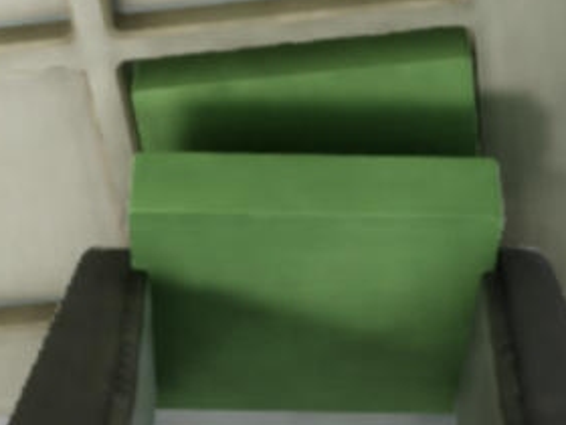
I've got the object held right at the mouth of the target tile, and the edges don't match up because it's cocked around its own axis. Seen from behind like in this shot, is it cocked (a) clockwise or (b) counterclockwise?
a

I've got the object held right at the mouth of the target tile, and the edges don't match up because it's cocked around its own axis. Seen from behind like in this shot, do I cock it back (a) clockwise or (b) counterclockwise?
b

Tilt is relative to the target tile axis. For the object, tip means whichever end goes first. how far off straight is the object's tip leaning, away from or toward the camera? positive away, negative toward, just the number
-10.8°

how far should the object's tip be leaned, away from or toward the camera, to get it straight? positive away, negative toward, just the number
+10.8°

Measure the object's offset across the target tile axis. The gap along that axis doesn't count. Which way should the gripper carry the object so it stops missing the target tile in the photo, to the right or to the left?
It should carry it to the right.

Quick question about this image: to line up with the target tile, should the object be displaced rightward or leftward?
It should be displaced rightward.
